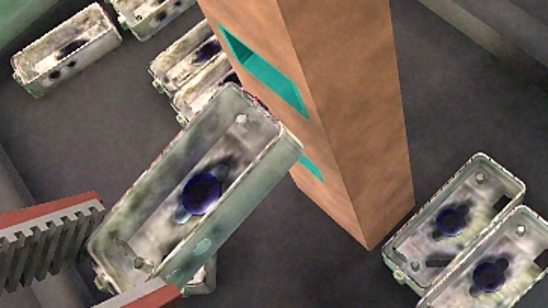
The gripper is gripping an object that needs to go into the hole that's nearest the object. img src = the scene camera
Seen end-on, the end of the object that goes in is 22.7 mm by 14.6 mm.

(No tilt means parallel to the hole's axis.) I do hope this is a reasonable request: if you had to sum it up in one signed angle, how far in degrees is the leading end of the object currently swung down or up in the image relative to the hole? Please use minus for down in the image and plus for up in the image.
+4.0°

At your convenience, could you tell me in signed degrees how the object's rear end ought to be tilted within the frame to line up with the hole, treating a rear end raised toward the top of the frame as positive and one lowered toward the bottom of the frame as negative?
+4.0°

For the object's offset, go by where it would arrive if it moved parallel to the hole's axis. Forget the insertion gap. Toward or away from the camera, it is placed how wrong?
Too much toward the camera

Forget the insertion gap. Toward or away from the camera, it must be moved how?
Away from the camera

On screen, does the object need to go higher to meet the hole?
Yes

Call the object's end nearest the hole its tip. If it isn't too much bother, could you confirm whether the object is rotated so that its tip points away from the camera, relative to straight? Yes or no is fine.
No
